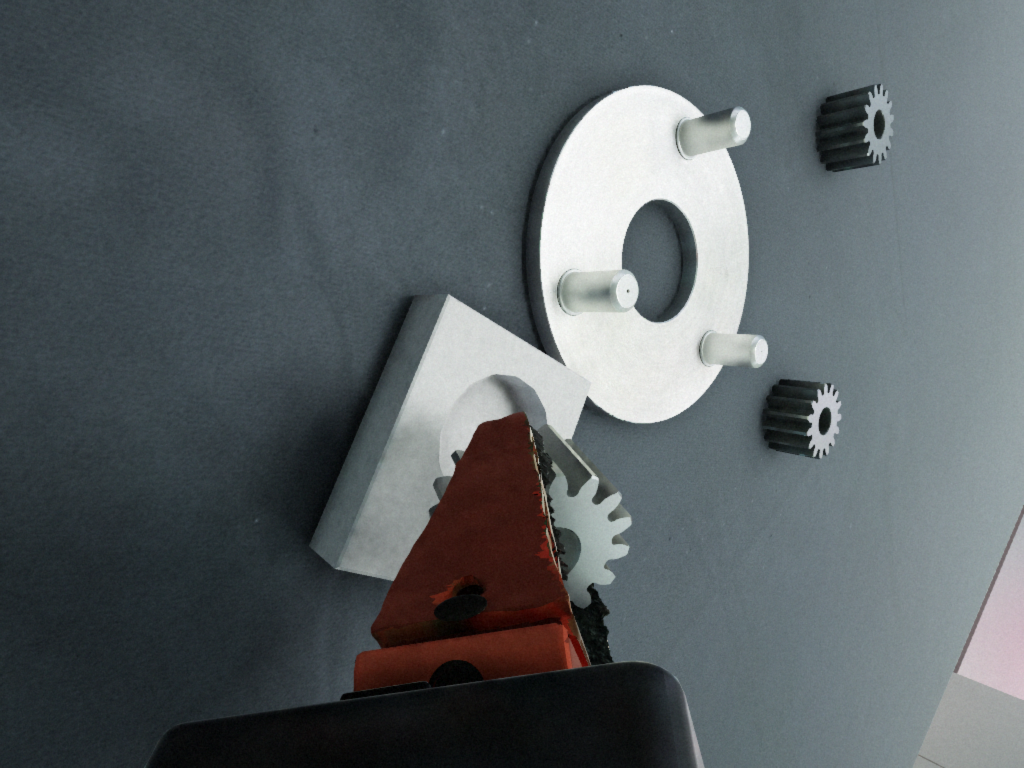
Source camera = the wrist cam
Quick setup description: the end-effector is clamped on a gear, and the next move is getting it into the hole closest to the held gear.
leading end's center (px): (509, 494)
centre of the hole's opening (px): (497, 442)
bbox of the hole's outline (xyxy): [439, 374, 548, 509]
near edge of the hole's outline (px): (443, 422)
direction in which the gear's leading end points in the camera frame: [-0.35, -0.39, 0.85]
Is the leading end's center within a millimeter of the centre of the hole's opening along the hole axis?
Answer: no
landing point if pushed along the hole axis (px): (446, 468)
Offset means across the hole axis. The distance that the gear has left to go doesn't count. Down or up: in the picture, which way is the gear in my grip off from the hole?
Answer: down
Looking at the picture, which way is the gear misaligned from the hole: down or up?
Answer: Down
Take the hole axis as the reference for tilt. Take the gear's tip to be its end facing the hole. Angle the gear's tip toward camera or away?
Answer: toward
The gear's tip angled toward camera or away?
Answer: away
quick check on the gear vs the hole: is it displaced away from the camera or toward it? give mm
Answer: toward the camera, 15.3 mm
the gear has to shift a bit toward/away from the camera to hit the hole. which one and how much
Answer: away, 15.3 mm
